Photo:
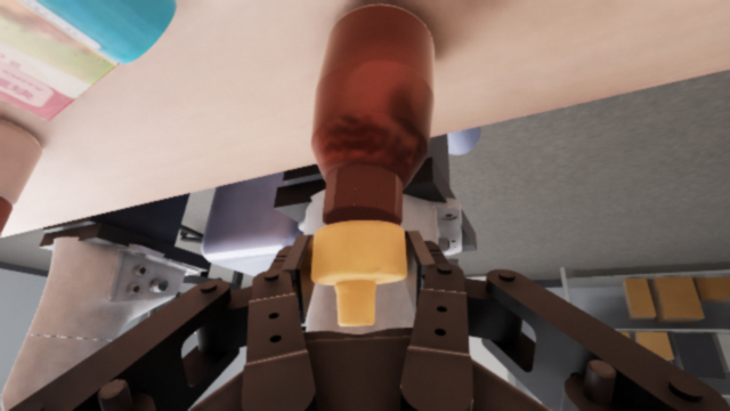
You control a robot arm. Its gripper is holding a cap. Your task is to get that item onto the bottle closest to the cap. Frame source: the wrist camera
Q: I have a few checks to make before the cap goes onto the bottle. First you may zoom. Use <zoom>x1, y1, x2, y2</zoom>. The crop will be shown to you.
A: <zoom>260, 200, 450, 390</zoom>
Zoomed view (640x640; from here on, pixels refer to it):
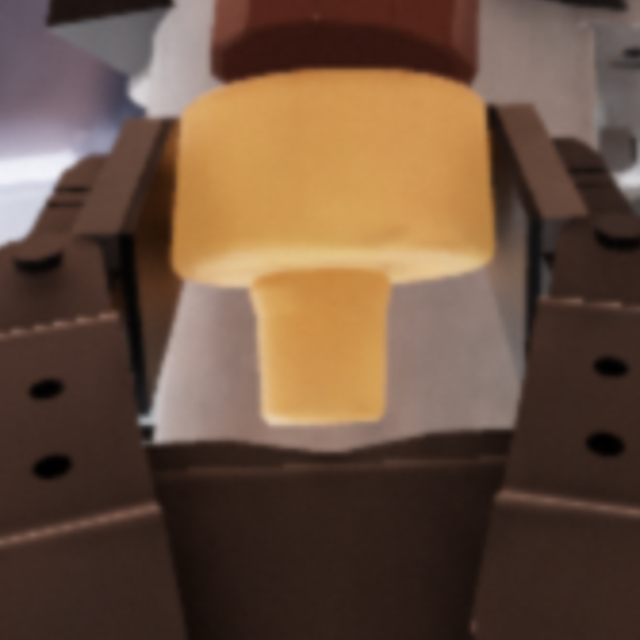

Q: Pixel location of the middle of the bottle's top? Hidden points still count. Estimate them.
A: (340, 74)

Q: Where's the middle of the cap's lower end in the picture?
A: (333, 108)

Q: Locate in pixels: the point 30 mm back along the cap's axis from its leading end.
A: (342, 343)

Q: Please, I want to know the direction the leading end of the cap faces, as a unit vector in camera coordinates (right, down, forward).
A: [-0.04, -0.95, 0.32]

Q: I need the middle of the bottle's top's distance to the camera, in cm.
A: 15.2 cm

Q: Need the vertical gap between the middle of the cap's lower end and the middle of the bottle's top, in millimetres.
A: 3.5 mm

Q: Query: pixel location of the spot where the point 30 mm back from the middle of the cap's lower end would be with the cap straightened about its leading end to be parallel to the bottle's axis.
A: (317, 340)

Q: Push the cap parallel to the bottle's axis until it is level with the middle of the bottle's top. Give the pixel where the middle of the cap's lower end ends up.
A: (335, 83)

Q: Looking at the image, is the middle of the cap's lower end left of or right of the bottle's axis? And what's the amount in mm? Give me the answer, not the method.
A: left, 0.7 mm

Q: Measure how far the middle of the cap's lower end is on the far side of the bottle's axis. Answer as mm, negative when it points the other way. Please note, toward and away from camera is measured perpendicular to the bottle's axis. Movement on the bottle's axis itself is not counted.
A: +3.5

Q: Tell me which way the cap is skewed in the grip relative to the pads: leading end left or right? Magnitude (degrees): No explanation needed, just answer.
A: 0°

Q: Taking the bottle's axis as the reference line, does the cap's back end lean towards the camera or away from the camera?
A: away

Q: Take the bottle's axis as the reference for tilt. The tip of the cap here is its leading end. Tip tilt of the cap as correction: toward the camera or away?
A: As correction, the tip should be tilted 5° away from the camera.

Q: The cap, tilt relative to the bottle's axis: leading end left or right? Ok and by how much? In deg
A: left, 6°

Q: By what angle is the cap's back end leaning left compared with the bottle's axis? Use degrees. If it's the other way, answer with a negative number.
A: -6
